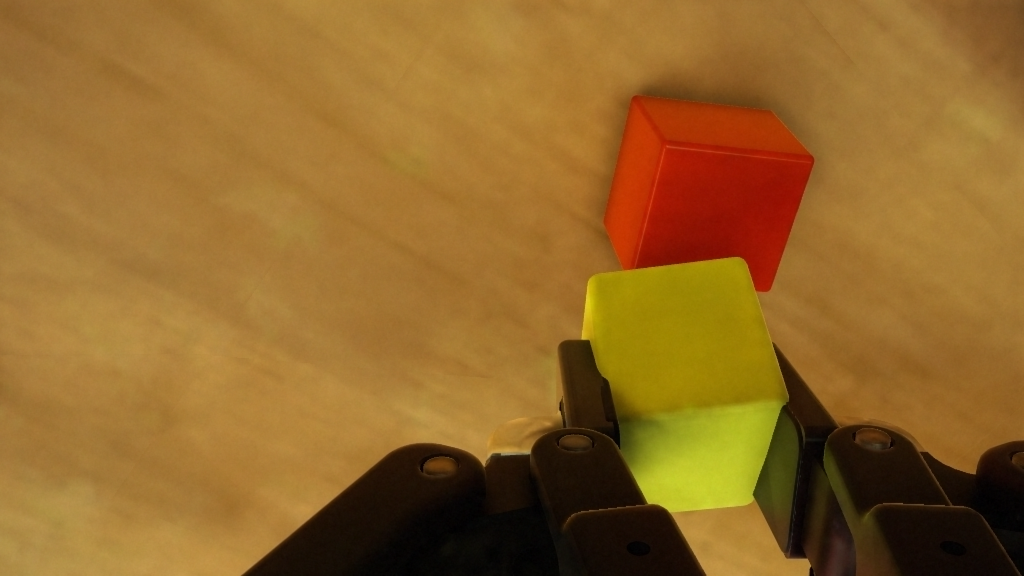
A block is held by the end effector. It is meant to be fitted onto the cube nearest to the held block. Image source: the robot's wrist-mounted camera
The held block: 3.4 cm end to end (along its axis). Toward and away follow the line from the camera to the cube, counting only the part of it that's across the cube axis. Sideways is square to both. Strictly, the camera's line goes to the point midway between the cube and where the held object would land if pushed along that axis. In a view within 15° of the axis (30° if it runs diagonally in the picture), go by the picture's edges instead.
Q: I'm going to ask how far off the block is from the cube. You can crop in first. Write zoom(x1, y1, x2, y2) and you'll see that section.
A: zoom(454, 6, 1024, 576)
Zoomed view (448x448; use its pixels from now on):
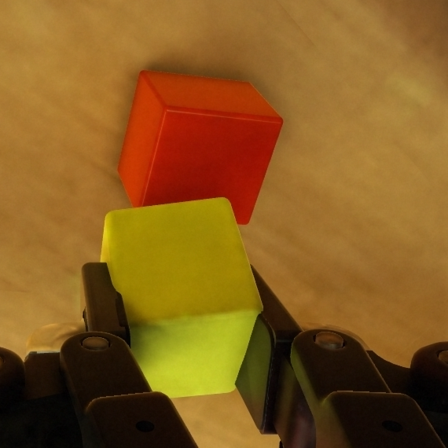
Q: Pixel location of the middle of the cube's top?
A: (209, 170)
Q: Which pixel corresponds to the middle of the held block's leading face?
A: (159, 245)
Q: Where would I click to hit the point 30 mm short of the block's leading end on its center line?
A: (178, 345)
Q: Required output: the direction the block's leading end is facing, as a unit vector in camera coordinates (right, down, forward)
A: [-0.02, -0.69, 0.73]
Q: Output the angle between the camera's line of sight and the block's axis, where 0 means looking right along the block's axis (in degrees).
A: 46.2 degrees
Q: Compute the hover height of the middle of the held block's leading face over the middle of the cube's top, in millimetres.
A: 20.7 mm
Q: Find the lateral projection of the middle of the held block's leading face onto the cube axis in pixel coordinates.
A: (235, 209)
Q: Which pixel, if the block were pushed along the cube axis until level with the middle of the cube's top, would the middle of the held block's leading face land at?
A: (140, 203)
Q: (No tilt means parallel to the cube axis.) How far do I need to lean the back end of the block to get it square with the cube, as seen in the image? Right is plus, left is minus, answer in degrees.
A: 10.4°
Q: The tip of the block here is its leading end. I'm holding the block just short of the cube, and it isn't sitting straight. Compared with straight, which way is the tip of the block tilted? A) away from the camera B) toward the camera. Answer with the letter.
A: B
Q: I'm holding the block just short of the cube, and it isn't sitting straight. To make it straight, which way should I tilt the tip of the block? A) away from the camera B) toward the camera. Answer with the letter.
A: A
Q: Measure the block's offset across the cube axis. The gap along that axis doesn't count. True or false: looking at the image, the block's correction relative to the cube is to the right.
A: True
